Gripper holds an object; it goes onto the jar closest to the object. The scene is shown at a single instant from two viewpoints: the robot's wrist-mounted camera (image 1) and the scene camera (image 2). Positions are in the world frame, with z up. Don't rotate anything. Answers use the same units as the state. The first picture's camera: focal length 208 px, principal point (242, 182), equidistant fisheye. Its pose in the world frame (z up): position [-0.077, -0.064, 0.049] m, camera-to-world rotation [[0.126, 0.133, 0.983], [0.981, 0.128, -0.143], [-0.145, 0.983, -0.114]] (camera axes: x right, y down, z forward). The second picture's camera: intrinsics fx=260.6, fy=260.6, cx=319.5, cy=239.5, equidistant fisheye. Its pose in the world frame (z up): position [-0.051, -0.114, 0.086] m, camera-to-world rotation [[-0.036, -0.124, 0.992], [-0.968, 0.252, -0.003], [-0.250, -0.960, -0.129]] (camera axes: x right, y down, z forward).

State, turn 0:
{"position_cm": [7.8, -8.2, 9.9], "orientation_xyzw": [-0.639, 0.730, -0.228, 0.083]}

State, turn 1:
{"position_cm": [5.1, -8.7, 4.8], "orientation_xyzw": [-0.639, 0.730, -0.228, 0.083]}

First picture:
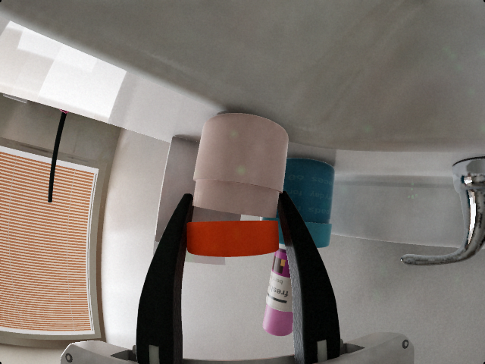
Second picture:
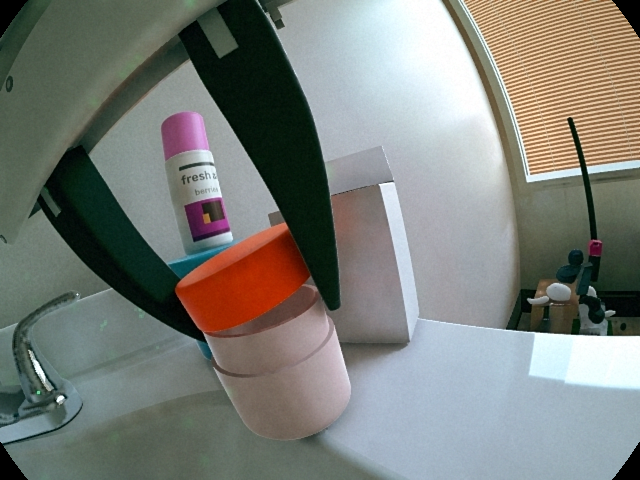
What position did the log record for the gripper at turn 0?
[7.8, -8.2, 9.9]
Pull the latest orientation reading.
[-0.639, 0.730, -0.228, 0.083]
